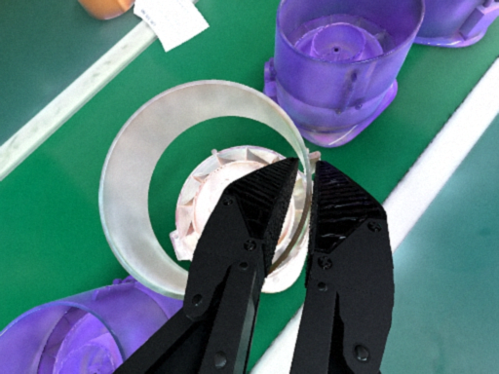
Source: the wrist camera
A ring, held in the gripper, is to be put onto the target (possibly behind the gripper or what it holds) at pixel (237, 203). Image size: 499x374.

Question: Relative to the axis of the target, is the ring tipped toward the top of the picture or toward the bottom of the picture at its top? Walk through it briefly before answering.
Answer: Lower end at (223, 193)
30 mm back along its center line: (208, 187)
If it were straight, that would be at (210, 180)
The difference has a component of 6.4 px toward the bottom of the picture
At about 1.56 px/mm, that's 6.4 / 1.56 = 4.1 mm
Its top leans asin(4.1 / 30) = 8° that way, so its lower end points toward the top of the picture
Answer: Down

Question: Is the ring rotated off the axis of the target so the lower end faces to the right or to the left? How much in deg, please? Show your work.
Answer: Lower end at (223, 193)
30 mm back along its center line: (208, 187)
If it were straight, that would be at (210, 180)
The difference has a component of 1.1 px to the left
At about 1.58 px/mm, that's 1.1 / 1.58 = 0.7 mm
Its top leans asin(0.7 / 30) = 1° that way, so its lower end points to the right
Answer: Right, 1 deg

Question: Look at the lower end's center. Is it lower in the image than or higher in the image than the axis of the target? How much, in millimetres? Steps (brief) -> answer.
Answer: Lower end at (223, 193), target at (237, 203)
Gap along the axis ≈ 21.8 mm
Pushed straight on, it lands at (230, 200)
Its miss has a component of 3.4 px toward the top of the picture
Scale that way ≈ 1.18 px/mm
Offset = 3.4 / 1.18 = 2.9 mm
Answer: Higher, 2.9 mm
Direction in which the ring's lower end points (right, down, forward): [0.18, 0.16, 0.97]
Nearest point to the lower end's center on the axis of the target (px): (231, 197)
